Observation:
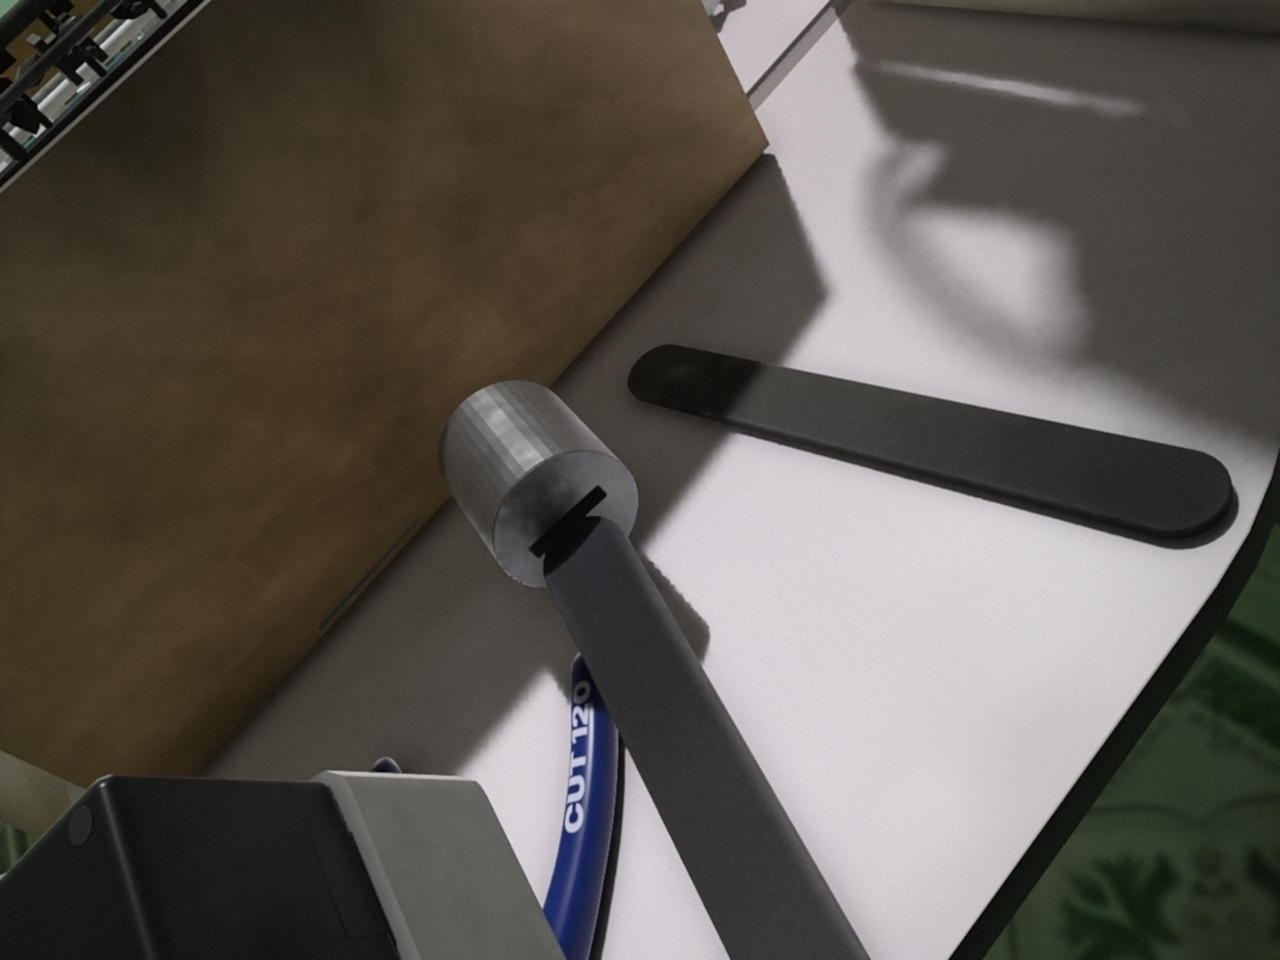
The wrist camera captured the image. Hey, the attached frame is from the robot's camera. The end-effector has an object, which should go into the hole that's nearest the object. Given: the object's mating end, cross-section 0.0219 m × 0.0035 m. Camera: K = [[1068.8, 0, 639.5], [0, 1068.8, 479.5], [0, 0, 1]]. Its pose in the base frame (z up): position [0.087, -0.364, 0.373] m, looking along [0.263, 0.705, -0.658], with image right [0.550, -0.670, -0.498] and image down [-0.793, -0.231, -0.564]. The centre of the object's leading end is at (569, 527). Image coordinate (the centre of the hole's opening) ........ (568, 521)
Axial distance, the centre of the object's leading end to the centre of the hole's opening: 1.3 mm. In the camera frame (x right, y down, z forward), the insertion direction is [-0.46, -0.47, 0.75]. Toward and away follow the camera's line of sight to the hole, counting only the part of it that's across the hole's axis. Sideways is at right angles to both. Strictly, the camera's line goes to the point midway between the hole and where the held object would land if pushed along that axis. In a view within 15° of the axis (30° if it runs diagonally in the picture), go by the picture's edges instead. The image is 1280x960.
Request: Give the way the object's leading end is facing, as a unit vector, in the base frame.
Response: [0.47, 0.87, 0.16]

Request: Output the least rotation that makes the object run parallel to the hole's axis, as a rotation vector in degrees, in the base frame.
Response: [-9, 3, 9]

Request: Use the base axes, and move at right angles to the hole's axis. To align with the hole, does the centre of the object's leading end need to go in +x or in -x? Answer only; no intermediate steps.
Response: +x

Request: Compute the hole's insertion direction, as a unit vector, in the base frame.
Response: [0.32, 0.95, 0.00]

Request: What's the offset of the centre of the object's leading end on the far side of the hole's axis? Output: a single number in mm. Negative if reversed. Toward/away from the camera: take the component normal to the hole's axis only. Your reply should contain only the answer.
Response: +1

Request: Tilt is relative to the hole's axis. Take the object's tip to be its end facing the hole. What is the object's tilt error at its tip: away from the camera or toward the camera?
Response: The tip is off by 10° toward the camera.

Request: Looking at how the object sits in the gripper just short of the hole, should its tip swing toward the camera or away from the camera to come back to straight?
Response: Its tip should swing 10° away from the camera.

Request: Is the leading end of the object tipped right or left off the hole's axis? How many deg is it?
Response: right, 9°

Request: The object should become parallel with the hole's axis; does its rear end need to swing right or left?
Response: right

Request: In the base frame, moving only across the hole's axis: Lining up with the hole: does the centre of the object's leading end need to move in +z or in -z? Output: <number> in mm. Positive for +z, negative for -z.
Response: +1
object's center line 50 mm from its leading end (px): (654, 688)
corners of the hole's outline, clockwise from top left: (527, 549), (598, 483), (608, 495), (538, 559)
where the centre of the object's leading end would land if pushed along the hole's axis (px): (567, 524)
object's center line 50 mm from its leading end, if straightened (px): (667, 649)
